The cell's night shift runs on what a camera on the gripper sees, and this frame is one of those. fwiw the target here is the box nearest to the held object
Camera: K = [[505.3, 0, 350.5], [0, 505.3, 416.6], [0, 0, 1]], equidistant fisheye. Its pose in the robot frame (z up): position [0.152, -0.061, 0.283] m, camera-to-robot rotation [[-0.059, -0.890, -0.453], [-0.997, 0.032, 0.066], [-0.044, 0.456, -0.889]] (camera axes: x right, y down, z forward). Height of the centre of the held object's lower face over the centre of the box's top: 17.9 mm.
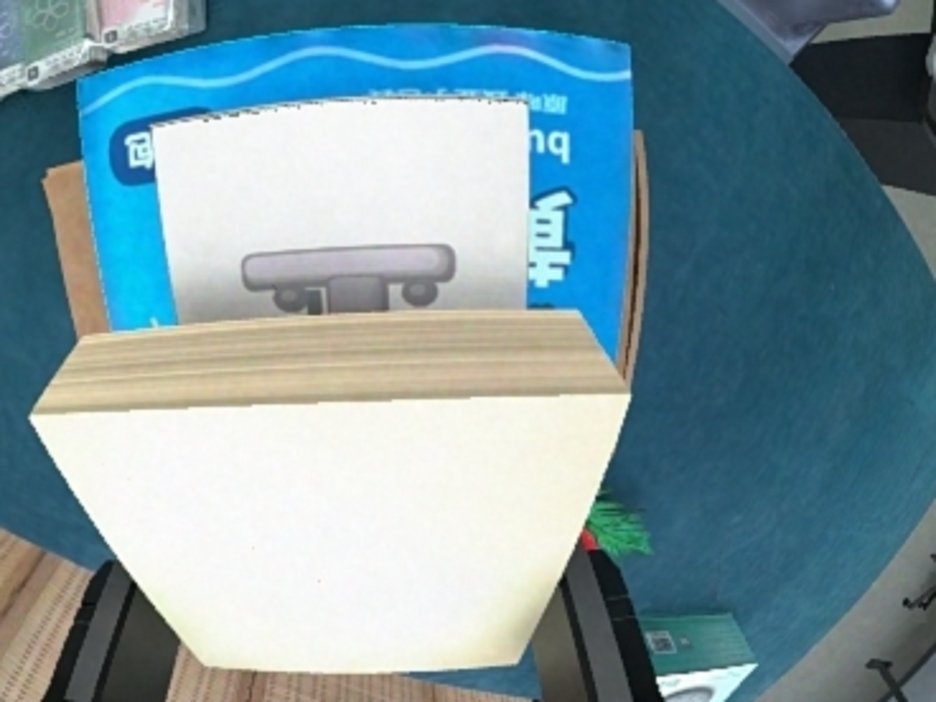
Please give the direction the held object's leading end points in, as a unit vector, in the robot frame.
[0.23, 0.00, -0.97]

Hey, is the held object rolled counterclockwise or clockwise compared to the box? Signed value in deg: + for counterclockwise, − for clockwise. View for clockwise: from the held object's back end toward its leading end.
1.0

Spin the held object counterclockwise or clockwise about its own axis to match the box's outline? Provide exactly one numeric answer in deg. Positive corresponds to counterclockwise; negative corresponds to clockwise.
-1.0

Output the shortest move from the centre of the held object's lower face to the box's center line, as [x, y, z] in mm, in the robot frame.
[12.9, -1.9, 0.0]

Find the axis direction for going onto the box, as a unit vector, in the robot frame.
[0.00, 0.00, -1.00]

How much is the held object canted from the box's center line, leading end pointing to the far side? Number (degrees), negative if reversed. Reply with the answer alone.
-13.4

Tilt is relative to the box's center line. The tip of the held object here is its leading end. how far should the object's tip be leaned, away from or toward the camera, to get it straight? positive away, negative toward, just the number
+13.4°

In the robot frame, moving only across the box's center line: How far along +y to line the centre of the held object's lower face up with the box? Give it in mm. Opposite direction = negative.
-2

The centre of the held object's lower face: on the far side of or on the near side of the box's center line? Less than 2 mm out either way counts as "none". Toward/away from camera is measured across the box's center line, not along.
far side

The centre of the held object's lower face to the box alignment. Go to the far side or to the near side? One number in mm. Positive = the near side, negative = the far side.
13

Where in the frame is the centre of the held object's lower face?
[342, 501]

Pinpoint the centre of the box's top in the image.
[352, 391]

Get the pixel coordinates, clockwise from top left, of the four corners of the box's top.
[147, 123], [531, 96], [497, 585], [236, 589]

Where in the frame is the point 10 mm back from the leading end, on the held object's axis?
[339, 547]

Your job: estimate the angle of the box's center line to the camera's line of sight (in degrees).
24.4°

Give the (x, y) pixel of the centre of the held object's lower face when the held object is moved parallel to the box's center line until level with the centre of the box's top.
[347, 449]
